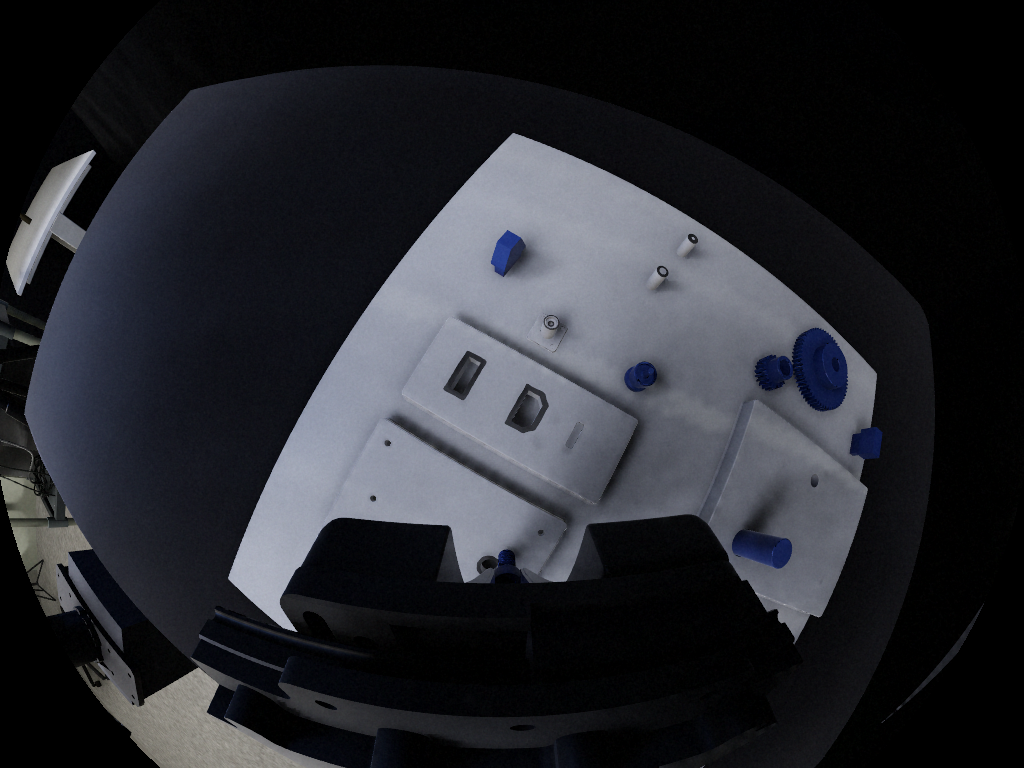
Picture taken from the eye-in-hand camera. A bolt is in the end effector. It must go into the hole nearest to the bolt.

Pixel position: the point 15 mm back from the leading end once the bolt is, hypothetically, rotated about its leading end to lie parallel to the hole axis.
[507, 564]
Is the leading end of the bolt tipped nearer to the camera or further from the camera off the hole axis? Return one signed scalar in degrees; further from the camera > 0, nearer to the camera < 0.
-12
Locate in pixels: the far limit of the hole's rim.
[489, 575]
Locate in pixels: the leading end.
[506, 556]
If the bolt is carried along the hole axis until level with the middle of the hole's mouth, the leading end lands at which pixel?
[506, 555]
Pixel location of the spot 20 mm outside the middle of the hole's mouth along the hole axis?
[488, 580]
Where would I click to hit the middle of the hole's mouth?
[489, 567]
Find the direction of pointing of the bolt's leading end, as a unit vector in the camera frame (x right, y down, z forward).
[-0.03, -0.01, 1.00]
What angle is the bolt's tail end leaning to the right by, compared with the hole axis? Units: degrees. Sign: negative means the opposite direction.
0
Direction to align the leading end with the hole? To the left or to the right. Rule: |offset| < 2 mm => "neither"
Left
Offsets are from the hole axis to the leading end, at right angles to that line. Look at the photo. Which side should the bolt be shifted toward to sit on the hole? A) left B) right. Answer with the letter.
A
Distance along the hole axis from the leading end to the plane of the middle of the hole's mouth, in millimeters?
1 mm
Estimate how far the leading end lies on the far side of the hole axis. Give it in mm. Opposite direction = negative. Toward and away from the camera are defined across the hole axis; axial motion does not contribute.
-7
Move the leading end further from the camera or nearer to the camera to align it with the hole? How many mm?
7 mm further
